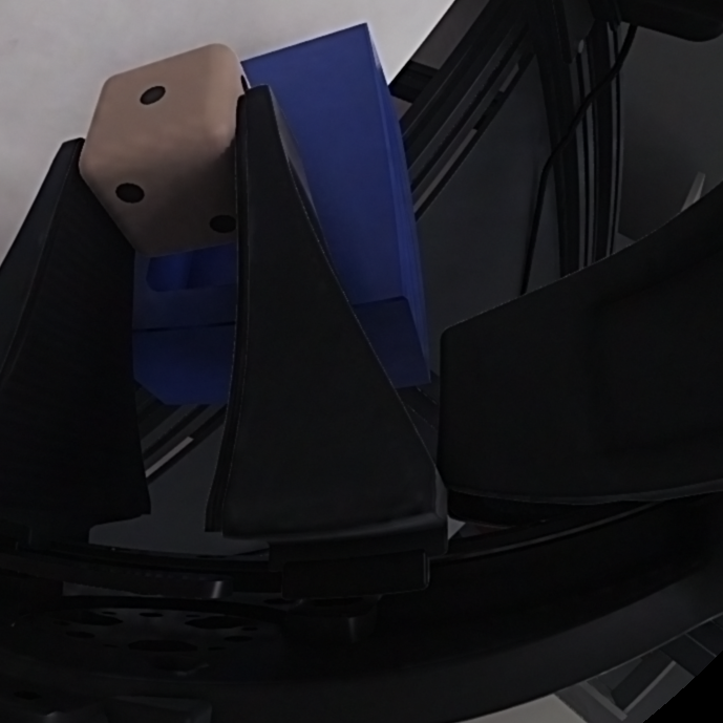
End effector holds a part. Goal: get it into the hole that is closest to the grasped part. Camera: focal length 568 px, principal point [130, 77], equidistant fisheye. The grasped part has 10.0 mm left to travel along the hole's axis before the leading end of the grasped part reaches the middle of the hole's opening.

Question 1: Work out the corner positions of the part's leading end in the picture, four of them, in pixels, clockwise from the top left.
[159, 170], [270, 142], [275, 238], [144, 263]
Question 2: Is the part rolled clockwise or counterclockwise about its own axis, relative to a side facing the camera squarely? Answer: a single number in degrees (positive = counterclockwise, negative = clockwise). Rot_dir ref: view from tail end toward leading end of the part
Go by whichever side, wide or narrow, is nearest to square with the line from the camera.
-23
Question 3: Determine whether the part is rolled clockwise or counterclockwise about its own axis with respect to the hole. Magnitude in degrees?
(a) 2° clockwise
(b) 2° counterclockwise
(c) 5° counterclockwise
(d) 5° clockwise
c
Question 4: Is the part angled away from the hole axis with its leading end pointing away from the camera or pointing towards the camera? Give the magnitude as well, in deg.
Away, 2°
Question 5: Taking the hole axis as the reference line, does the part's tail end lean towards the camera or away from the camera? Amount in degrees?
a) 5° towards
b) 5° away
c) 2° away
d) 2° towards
d
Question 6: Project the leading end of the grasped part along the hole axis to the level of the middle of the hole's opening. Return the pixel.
[229, 229]
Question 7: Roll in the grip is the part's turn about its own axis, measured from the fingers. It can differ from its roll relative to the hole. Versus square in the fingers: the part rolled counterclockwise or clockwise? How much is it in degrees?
Counterclockwise, 2°
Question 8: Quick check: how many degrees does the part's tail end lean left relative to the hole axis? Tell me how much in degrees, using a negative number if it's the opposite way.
-3
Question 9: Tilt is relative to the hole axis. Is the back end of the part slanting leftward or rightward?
It slants rightward.
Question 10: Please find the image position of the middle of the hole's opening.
[223, 221]
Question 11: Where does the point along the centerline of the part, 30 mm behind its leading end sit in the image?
[152, 95]
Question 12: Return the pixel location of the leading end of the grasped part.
[211, 201]
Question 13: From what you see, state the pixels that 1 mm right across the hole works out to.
4.4
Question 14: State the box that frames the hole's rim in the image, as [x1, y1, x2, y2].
[141, 150, 299, 294]
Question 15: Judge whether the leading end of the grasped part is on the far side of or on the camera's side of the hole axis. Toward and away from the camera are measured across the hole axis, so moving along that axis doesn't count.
Camera's side
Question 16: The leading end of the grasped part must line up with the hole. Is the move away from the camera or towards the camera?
Away
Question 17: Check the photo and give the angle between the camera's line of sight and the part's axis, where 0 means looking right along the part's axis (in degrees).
47°
